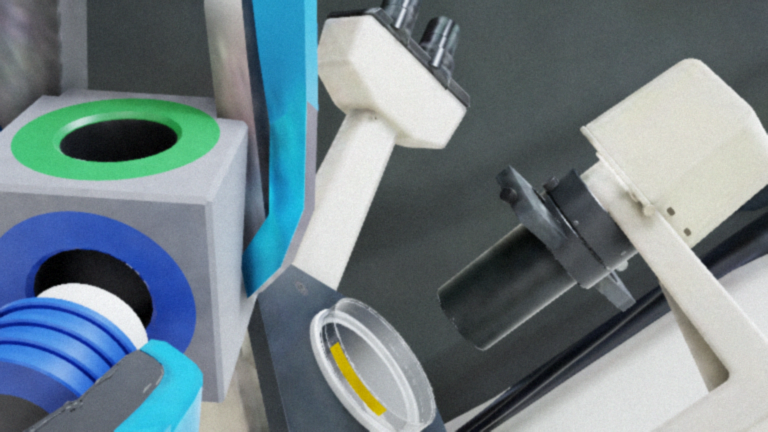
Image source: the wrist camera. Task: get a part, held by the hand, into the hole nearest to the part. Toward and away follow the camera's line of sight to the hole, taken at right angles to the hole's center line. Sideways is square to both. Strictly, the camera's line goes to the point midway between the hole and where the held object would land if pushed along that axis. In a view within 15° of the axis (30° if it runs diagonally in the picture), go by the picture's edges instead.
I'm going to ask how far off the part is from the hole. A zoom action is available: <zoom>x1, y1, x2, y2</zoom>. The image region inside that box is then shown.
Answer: <zoom>0, 152, 280, 432</zoom>
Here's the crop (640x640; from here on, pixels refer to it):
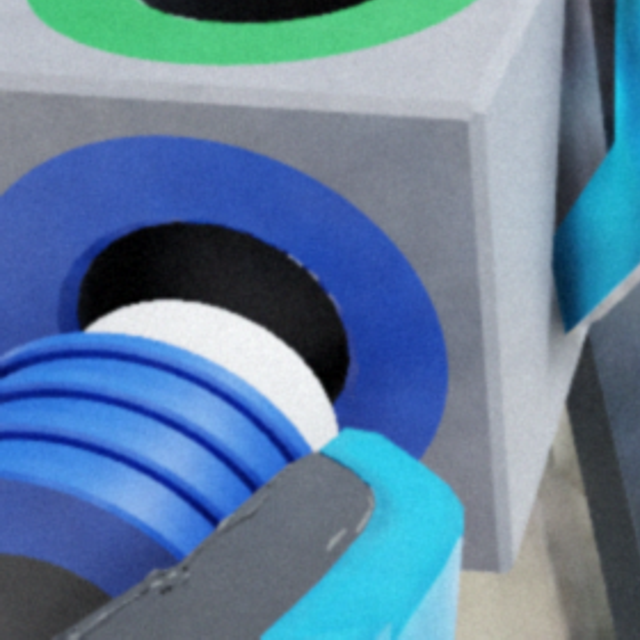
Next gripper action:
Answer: Tilt the part's rear end 4° right, pivoting on its leading end. Move the part 3.7 mm left and 3.7 mm to the far side. Then push it straight in.
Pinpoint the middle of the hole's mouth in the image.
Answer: (208, 344)
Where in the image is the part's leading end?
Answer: (202, 418)
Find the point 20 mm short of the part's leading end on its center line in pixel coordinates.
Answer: (122, 529)
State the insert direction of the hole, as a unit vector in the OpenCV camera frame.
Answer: [0.04, -0.49, 0.87]
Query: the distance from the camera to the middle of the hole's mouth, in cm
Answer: 23.4 cm
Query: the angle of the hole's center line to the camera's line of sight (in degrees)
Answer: 42
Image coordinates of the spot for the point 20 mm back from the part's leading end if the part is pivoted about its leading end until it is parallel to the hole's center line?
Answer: (132, 539)
